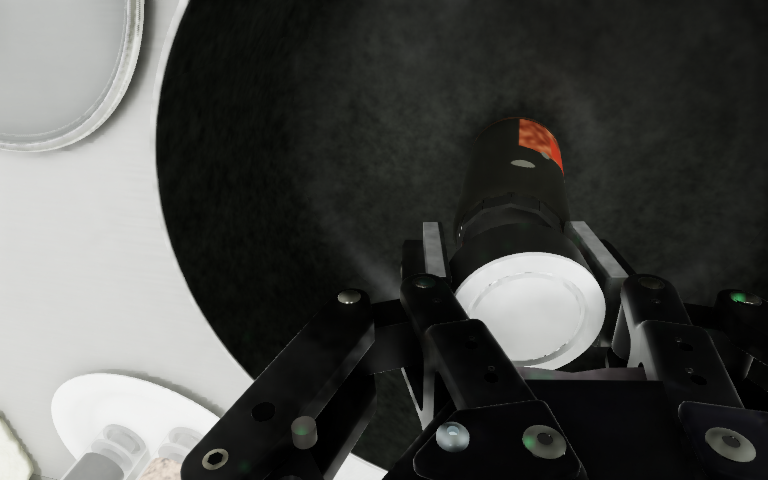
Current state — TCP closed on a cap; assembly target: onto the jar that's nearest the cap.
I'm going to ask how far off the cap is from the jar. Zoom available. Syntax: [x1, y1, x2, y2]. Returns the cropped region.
[380, 160, 650, 430]
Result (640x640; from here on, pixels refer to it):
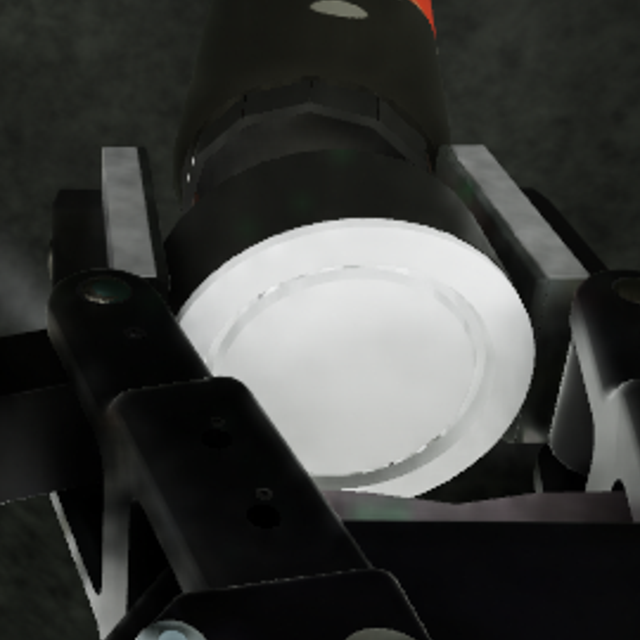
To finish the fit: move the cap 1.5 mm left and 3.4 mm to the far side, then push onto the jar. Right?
No. Swing the cap's rear end 12 degrees left, pivoting on its leading end. Then make that move, and slide it straight on.
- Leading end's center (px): (315, 294)
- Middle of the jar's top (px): (306, 214)
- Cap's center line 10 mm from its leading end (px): (332, 344)
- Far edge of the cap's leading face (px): (309, 420)
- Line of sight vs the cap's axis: 38 degrees
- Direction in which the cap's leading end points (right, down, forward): [0.03, -0.51, 0.86]
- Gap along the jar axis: 23.5 mm
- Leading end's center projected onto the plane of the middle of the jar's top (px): (318, 194)
